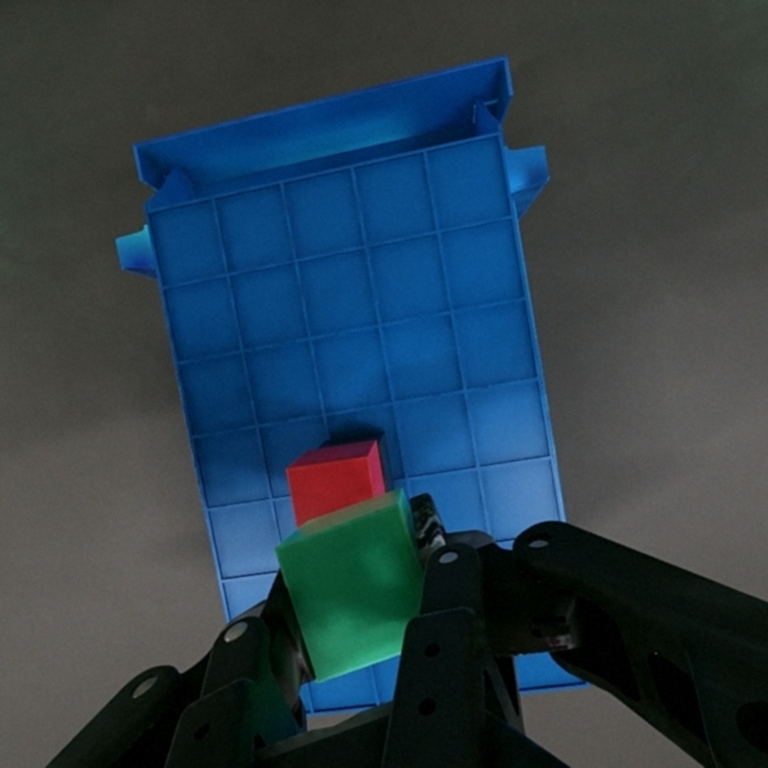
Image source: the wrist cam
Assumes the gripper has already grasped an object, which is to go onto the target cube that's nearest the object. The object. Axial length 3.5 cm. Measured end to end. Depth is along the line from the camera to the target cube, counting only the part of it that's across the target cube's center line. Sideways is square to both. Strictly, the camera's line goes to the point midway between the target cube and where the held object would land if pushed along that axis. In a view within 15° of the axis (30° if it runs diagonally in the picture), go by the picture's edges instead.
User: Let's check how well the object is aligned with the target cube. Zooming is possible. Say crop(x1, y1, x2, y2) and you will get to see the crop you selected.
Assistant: crop(250, 400, 560, 710)
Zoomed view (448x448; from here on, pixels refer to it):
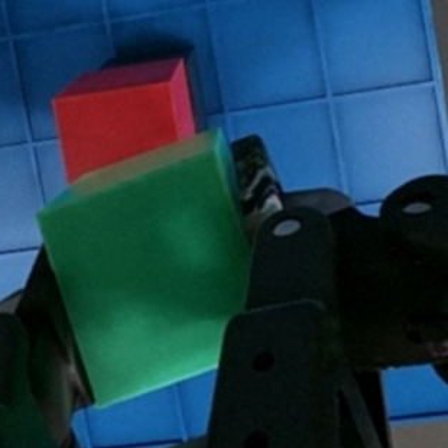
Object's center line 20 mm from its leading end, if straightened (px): (164, 269)
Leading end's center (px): (175, 223)

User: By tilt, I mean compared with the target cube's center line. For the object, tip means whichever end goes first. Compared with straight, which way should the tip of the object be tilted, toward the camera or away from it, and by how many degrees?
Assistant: Toward the camera, 10°

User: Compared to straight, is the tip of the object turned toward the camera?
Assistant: No
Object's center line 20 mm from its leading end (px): (165, 250)
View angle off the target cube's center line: 22°
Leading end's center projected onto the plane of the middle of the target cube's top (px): (187, 171)

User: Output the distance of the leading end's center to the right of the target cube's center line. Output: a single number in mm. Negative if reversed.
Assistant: 20

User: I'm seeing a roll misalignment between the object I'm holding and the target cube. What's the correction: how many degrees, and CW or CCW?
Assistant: 11° CW

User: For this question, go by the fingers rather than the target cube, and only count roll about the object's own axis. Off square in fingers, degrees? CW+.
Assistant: +2°
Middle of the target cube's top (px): (120, 149)
